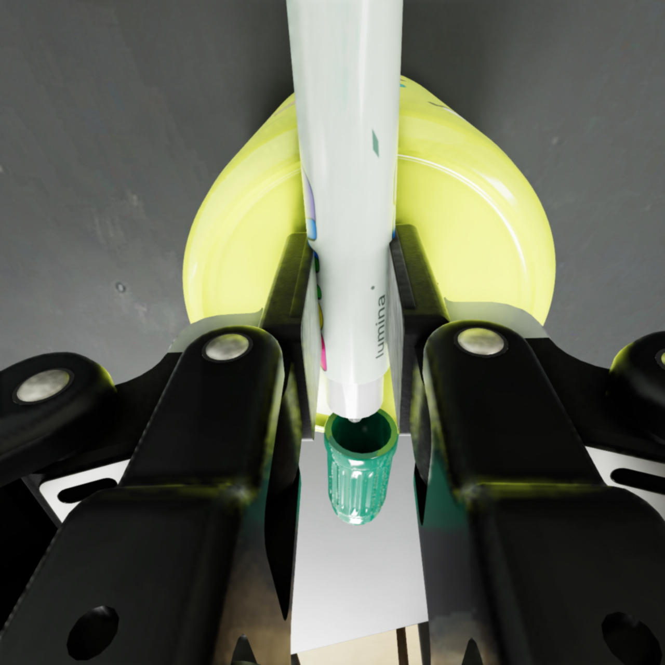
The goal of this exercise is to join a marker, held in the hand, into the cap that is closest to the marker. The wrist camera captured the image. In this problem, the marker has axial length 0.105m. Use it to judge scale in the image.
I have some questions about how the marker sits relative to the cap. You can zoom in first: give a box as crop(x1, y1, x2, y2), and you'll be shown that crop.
crop(230, 230, 490, 490)
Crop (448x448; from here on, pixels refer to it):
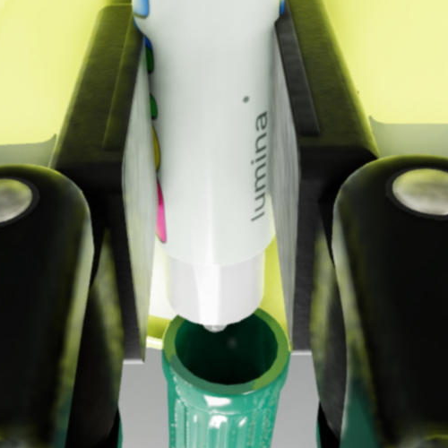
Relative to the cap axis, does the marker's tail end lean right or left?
Left
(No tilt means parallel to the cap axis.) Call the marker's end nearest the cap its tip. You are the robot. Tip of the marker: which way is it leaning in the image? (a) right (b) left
a
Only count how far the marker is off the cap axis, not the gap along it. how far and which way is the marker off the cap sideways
2 mm left
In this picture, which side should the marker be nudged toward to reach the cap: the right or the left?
It should be nudged toward the right.
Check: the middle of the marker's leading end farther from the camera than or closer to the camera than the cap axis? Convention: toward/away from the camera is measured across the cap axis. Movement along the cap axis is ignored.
Farther
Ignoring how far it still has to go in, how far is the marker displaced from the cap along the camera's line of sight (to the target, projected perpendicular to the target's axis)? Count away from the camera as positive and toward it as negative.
+2 mm
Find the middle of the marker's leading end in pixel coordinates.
[215, 327]
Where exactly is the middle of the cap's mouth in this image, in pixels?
[226, 343]
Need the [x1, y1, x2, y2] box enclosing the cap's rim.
[174, 306, 277, 383]
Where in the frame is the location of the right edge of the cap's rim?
[278, 347]
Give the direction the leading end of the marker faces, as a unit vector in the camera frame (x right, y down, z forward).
[0.05, 0.82, 0.57]
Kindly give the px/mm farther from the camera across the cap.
5.2
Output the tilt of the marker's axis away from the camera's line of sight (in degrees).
43
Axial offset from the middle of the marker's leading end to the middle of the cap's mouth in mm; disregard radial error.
1 mm
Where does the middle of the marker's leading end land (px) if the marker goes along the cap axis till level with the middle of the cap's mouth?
[215, 334]
